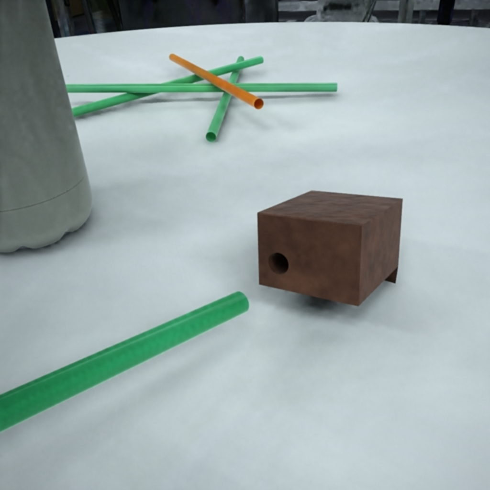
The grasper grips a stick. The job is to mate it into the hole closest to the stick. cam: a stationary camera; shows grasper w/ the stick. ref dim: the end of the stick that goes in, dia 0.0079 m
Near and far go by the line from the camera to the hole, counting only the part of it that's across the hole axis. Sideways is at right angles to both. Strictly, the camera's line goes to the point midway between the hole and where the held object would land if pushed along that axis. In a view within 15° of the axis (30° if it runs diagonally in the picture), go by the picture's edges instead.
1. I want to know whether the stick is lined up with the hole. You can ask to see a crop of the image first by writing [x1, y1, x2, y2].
[160, 220, 310, 370]
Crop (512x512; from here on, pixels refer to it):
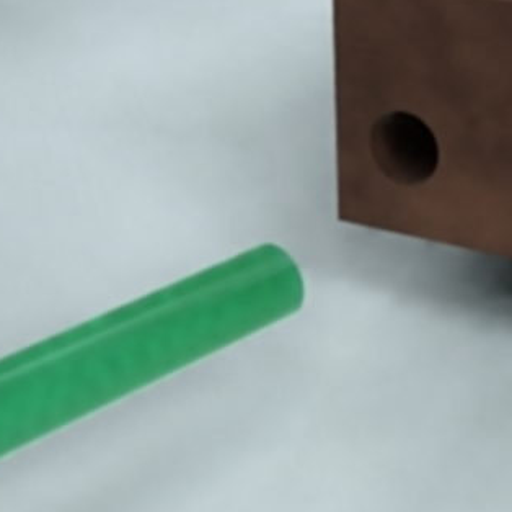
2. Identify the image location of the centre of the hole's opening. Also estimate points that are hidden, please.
[403, 148]
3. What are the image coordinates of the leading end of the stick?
[275, 280]
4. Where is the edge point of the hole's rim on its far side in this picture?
[376, 165]
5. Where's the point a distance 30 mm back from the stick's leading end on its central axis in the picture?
[40, 390]
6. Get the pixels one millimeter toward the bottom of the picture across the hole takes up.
9.1
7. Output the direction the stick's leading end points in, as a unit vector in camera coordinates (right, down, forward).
[0.68, -0.23, 0.70]
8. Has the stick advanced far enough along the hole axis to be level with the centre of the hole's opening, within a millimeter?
no
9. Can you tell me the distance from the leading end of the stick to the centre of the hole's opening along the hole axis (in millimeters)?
24.1 mm
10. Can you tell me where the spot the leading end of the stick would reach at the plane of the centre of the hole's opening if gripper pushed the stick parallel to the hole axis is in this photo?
[396, 201]
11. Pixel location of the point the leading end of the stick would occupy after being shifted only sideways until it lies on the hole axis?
[281, 222]
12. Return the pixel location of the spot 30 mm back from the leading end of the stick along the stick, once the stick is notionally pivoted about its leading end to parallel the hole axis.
[78, 408]
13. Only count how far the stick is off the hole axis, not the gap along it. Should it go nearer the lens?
Yes
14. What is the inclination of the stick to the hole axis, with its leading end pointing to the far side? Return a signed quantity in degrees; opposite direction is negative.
-6.7
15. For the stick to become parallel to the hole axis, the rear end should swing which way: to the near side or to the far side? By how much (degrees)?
near side, 6.7 degrees
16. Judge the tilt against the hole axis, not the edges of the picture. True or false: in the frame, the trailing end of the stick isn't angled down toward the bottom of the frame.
True
